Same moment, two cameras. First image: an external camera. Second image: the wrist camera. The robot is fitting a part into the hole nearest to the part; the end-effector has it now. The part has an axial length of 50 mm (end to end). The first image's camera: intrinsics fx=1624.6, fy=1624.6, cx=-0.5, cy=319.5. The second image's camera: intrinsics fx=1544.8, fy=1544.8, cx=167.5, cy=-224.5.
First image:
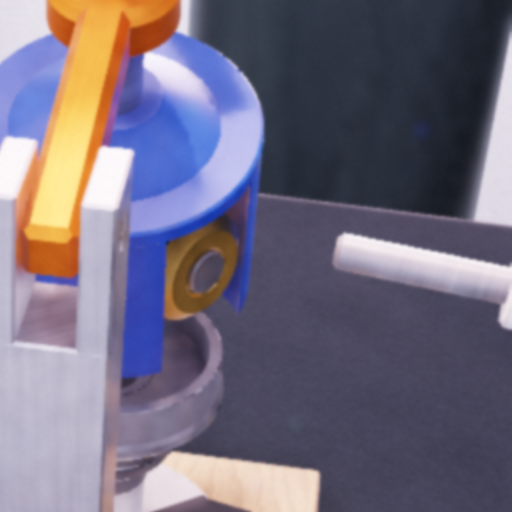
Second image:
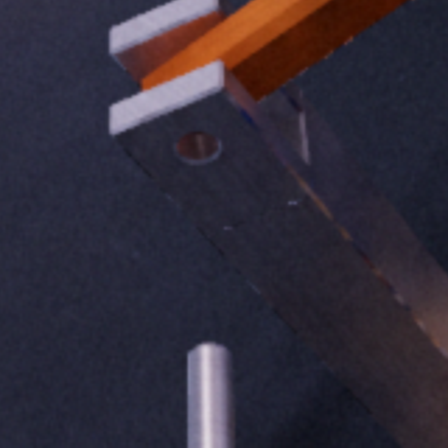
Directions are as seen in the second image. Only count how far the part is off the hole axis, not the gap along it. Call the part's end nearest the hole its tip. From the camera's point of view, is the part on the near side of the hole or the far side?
The near side.
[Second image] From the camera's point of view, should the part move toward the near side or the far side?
Toward the far side.
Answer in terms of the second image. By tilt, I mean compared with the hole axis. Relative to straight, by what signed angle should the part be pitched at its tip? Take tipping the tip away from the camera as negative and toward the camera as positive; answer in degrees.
-5°
